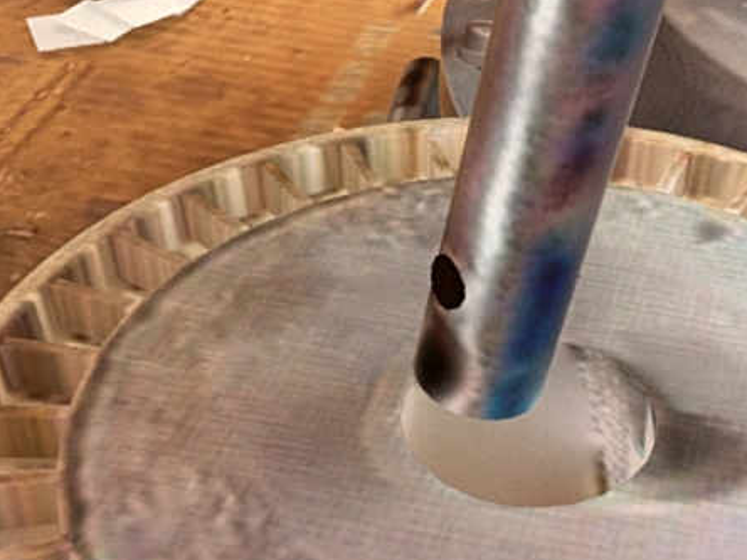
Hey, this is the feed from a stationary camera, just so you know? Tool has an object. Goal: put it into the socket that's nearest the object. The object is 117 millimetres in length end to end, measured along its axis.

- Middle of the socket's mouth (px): (529, 417)
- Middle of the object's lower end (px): (477, 377)
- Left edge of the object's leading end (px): (412, 365)
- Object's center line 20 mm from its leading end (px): (520, 222)
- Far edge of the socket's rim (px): (531, 337)
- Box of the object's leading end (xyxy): [411, 334, 541, 422]
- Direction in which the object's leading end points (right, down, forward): [-0.22, 0.72, 0.66]
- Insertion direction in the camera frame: [-0.04, 0.74, 0.67]
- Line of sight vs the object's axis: 51°
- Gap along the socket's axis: 4.2 mm
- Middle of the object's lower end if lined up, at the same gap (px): (531, 387)

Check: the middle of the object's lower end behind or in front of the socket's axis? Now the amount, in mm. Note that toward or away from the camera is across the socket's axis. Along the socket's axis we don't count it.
1.2 mm behind

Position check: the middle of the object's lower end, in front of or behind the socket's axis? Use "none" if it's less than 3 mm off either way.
none

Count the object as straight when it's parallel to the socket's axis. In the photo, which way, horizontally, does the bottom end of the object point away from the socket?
Left

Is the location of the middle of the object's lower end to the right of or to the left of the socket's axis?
Left
